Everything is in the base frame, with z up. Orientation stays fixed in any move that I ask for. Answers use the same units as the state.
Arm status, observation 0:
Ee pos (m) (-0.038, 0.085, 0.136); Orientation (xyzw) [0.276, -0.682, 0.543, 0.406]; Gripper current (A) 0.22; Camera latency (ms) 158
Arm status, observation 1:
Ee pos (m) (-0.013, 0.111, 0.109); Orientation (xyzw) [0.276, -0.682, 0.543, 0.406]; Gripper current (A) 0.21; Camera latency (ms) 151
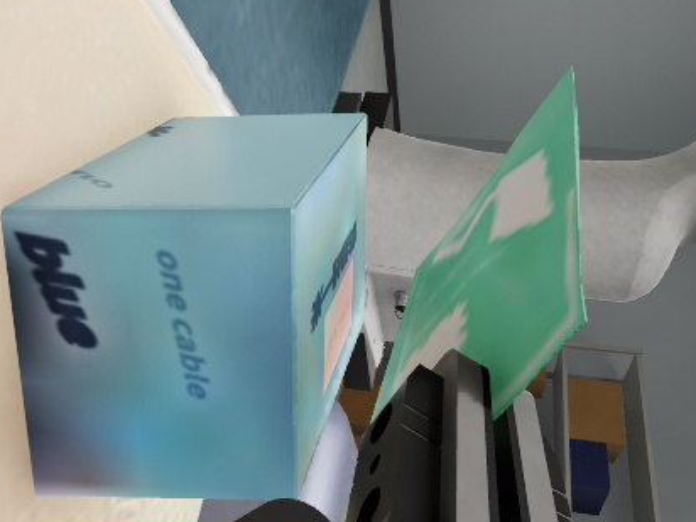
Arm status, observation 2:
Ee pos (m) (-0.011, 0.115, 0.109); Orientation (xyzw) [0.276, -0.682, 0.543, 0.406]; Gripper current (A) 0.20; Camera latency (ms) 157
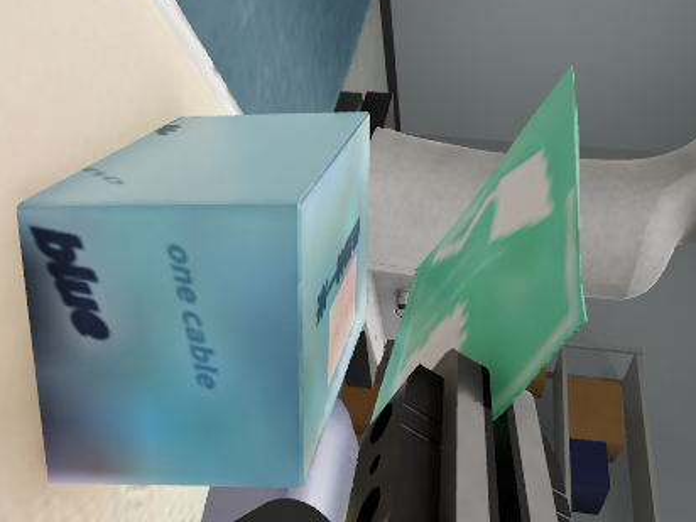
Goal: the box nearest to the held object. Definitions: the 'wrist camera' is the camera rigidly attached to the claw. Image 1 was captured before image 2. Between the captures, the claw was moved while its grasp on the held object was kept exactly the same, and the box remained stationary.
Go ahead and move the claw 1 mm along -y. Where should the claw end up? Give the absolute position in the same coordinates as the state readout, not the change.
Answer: (-0.011, 0.114, 0.109)
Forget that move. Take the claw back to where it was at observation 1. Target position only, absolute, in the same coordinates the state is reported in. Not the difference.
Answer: (-0.013, 0.111, 0.109)
